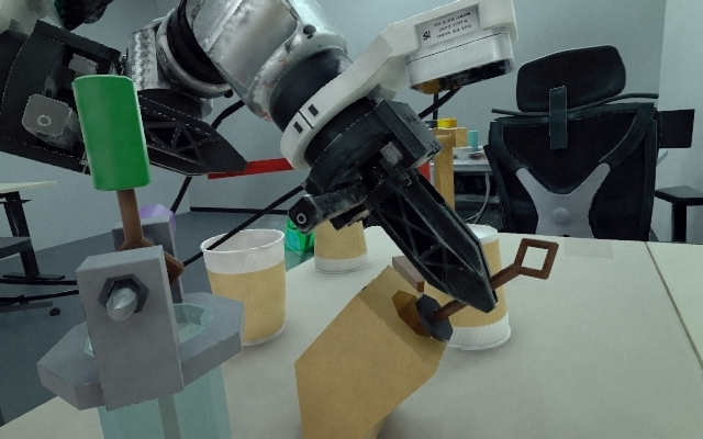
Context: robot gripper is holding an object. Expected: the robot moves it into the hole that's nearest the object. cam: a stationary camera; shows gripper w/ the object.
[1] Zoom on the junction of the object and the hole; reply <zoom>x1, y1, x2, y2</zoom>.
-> <zoom>340, 130, 630, 420</zoom>
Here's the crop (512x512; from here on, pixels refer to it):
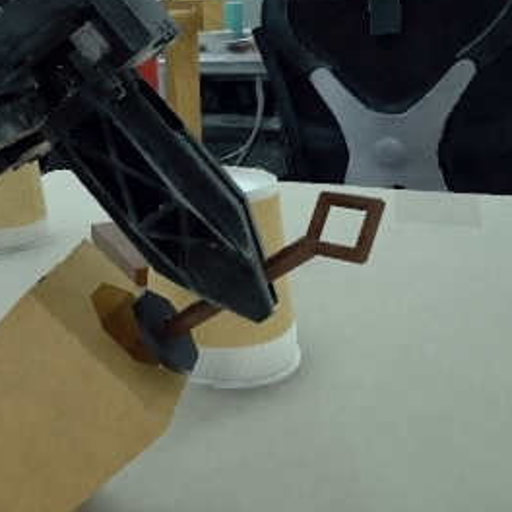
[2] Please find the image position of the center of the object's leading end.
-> (161, 334)
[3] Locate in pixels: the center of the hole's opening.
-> (132, 324)
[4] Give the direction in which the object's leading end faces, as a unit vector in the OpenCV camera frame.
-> [-0.69, 0.57, 0.45]
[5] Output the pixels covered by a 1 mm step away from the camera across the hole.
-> 1.6
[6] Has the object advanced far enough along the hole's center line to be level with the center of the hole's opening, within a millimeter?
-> no
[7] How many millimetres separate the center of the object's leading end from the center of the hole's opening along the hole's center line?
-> 7.6 mm
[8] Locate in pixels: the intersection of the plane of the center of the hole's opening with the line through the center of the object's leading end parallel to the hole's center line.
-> (144, 350)
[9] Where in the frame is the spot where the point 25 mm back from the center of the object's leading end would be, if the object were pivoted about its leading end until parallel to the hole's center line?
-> (222, 277)
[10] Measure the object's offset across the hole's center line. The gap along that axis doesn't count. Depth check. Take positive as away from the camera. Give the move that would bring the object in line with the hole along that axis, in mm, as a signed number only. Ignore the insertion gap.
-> +5.6
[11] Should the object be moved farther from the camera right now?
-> Yes
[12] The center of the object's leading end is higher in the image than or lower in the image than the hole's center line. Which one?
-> lower
